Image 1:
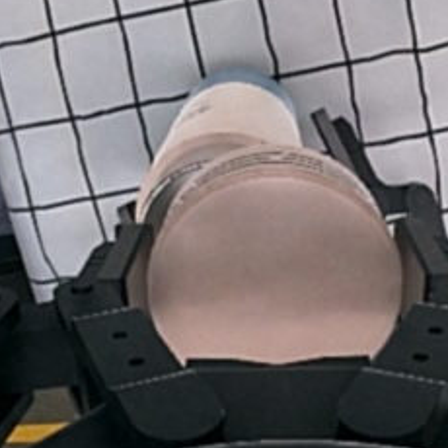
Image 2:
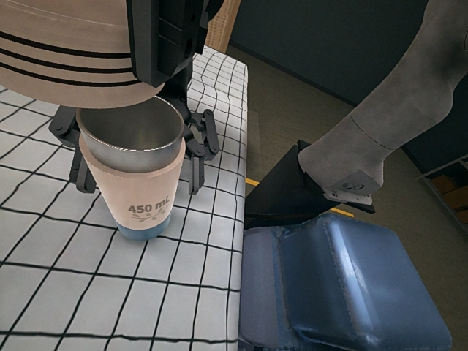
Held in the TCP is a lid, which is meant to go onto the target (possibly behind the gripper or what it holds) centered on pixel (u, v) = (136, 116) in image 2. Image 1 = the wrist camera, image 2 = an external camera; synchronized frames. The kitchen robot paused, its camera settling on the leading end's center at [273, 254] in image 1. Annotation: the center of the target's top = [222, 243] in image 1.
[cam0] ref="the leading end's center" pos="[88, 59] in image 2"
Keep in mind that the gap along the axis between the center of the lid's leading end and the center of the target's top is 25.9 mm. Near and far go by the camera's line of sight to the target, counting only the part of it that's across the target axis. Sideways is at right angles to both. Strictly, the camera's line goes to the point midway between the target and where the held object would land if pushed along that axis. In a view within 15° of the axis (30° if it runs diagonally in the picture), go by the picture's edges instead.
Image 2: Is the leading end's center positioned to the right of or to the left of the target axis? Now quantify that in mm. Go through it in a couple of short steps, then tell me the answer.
Leading end at [88, 59], target at [136, 116]
Gap along the axis ≈ 25.9 mm
Pushed straight on, it lands at [101, 109]
Its miss has a component of 34.5 px to the left
Scale that way ≈ 2.08 px/mm
Offset = 34.5 / 2.08 = 16.6 mm
Answer: 16.6 mm left

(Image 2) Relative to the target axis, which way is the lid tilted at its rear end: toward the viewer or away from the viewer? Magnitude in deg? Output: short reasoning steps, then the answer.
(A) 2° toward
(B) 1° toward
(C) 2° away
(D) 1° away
Leading end at [88, 59]
10 mm back along its center line: [79, 32]
If it were straight, that would be at [80, 32]
The difference has a component of 0.4 px toward the viewer
At about 1.18 px/mm, that's 0.4 / 1.18 = 0.3 mm
Its rear end leans asin(0.3 / 10) = 2° that way, so its leading end points away from the viewer
Answer: A
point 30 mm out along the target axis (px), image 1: [217, 284]
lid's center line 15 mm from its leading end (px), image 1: [274, 275]
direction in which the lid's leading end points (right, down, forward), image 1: [0.00, -0.17, 0.99]
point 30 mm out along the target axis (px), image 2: [132, 63]
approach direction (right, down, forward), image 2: [-0.37, 0.55, 0.75]
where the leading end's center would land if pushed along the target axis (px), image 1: [272, 221]

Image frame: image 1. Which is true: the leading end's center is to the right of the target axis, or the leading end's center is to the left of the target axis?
right

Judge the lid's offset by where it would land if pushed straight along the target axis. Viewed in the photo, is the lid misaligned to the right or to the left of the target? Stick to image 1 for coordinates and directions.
Right

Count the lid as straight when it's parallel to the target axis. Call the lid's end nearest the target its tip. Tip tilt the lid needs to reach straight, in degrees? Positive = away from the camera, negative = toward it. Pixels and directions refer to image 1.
-3°

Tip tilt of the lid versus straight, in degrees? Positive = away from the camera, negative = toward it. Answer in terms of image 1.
+3°
